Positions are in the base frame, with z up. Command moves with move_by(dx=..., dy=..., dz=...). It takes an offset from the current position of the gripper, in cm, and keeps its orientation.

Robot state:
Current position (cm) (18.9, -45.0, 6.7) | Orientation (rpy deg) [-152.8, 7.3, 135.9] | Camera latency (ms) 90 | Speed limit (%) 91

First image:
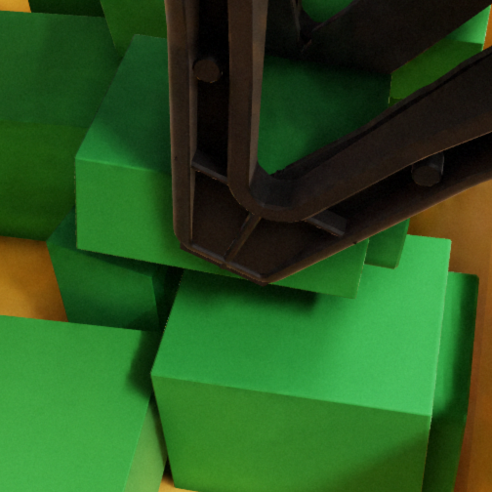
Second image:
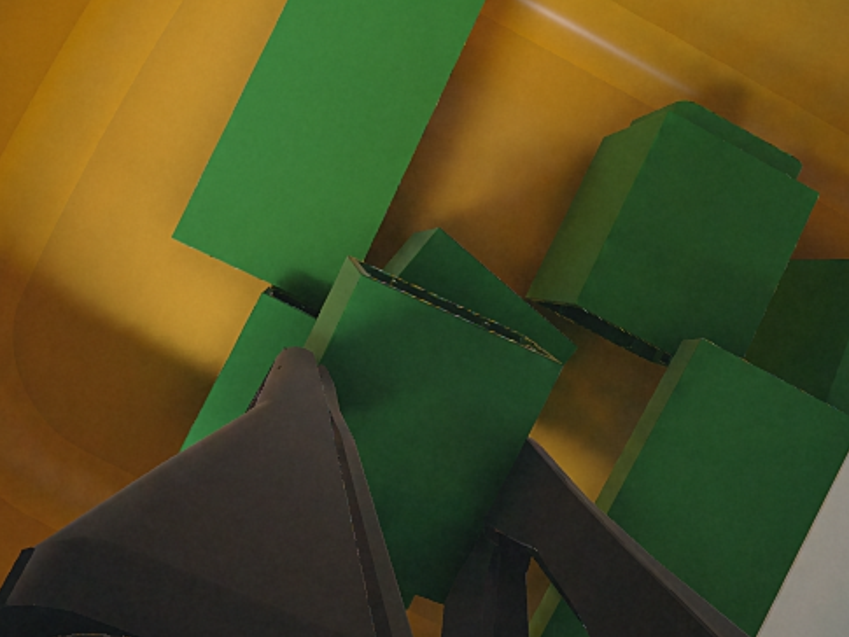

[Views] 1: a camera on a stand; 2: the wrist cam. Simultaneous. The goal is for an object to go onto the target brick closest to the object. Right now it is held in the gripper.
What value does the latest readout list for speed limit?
91%
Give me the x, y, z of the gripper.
(18.9, -45.0, 6.7)
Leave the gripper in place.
move_by(dx=0.0, dy=0.0, dz=0.0)
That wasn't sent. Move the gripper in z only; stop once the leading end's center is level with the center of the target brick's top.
move_by(dx=0.0, dy=0.0, dz=-0.9)
